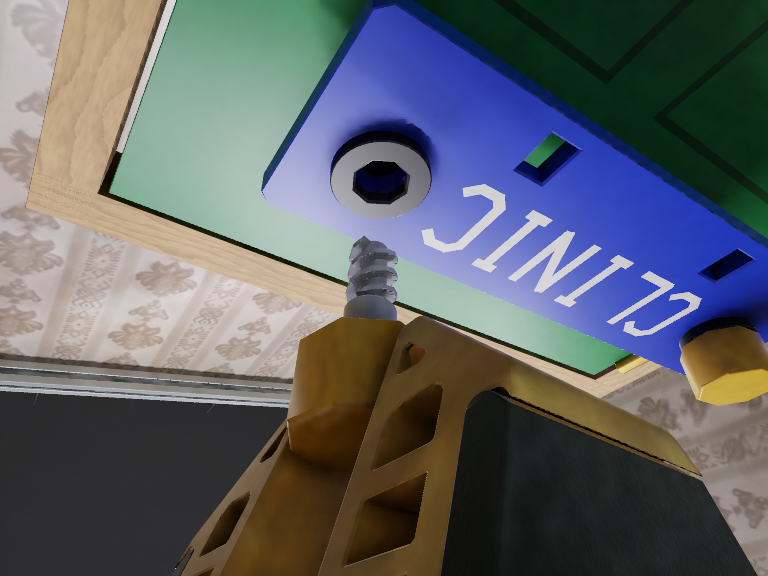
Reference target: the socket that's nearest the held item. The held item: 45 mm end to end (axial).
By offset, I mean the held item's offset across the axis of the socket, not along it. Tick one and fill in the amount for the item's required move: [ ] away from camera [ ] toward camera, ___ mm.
Toward camera, 1.7 mm
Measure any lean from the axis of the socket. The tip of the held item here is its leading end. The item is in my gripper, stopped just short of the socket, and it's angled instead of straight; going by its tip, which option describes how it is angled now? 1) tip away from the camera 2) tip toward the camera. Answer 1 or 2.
1
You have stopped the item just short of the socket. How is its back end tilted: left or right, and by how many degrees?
Left, 4°
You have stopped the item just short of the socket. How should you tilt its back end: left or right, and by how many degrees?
Right, 4°
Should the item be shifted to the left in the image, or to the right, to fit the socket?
It should be shifted to the right.
